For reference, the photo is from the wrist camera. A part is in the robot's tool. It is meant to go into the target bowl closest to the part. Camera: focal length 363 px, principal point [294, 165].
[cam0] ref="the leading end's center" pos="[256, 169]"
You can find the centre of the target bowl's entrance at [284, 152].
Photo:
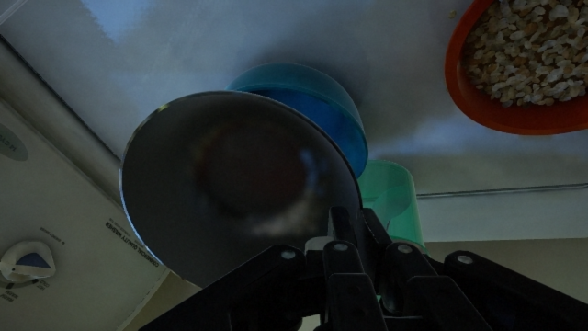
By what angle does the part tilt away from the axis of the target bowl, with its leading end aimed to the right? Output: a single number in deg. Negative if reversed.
4.3

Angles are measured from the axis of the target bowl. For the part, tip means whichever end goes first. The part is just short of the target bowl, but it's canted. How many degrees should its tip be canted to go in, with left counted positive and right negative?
+4.3°

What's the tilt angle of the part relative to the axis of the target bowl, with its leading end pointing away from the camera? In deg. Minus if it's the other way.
25.3

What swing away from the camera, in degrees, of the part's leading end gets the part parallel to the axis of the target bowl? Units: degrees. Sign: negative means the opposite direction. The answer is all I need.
-25.3

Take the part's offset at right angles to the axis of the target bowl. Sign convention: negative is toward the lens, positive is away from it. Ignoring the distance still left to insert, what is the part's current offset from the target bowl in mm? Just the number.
-8.6

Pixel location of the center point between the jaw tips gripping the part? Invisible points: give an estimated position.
[349, 226]

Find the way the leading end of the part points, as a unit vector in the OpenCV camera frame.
[0.11, -0.41, 0.91]

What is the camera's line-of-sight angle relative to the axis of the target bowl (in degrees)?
48.6 deg

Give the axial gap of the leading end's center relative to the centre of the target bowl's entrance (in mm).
26.0 mm

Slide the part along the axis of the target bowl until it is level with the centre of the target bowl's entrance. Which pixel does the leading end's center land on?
[264, 138]
